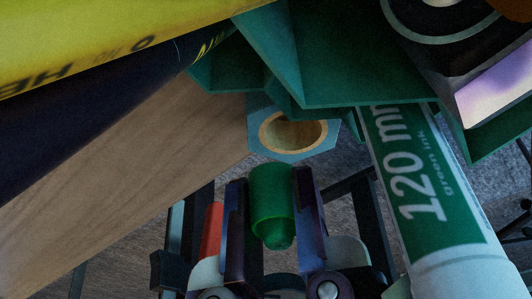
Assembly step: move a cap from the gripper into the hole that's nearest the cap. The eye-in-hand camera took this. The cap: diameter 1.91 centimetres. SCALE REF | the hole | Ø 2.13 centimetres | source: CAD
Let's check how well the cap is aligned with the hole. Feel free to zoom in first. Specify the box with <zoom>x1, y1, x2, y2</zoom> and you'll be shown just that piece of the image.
<zoom>140, 50, 380, 290</zoom>
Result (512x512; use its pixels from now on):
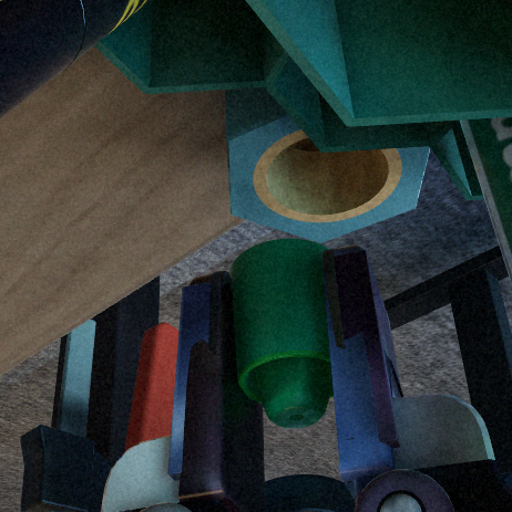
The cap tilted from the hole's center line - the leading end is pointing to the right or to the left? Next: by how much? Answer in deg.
0°
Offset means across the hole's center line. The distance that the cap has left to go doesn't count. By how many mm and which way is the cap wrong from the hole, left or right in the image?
8.9 mm left
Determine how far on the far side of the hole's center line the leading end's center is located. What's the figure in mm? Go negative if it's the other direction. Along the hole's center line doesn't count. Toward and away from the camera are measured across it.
7.9
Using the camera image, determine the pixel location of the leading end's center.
[285, 271]
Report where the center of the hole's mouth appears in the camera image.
[327, 176]
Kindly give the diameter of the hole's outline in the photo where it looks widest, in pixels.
123 px
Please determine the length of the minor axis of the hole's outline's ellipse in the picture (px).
80 px
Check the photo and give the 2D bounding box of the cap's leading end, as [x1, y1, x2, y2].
[229, 237, 341, 302]
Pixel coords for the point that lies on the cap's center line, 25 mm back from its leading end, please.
[295, 406]
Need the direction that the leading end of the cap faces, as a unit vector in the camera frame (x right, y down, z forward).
[-0.05, -0.77, 0.64]
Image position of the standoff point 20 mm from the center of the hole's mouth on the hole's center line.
[340, 271]
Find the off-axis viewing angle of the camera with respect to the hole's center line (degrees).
49°
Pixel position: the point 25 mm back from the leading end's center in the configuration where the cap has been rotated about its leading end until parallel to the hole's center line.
[296, 408]
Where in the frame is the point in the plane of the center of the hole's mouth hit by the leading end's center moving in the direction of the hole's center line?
[280, 210]
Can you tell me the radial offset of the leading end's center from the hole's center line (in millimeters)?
11.9 mm
